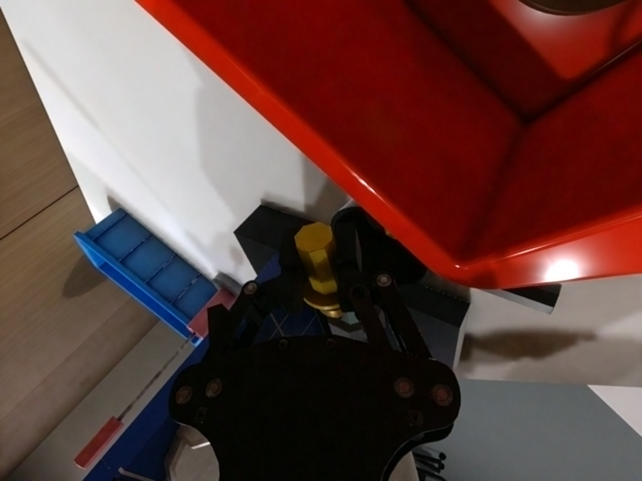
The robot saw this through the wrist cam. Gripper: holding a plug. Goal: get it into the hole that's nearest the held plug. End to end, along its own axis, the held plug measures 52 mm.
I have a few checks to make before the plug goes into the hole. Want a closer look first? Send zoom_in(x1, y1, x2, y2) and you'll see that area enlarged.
zoom_in(240, 220, 390, 370)
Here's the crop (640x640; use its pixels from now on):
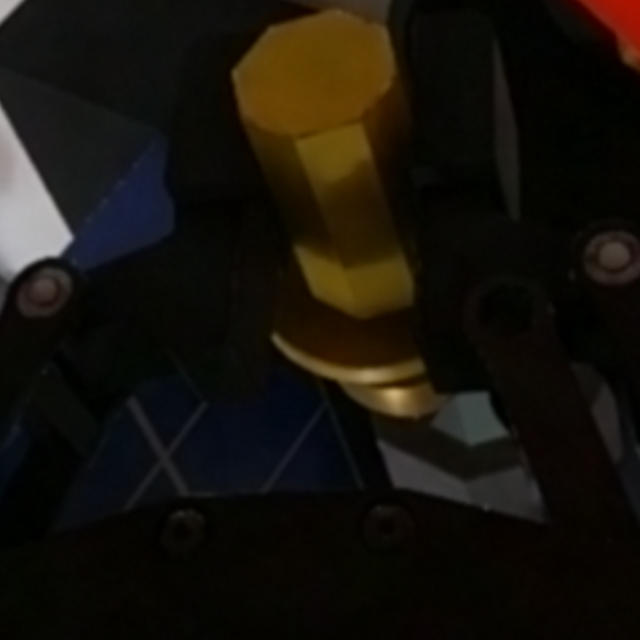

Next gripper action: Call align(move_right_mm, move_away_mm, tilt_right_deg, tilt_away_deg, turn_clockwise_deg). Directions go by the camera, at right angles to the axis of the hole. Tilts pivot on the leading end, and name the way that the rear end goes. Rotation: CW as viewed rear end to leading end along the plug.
align(7.7, 1.3, 1, 1, 0)
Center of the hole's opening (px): [481, 364]
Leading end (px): [413, 361]
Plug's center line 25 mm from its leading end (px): [371, 238]
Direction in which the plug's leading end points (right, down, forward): [0.21, 0.65, 0.73]
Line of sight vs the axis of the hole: 33°
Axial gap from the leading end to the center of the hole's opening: 6.4 mm
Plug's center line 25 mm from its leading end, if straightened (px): [374, 235]
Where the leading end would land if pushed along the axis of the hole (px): [421, 389]
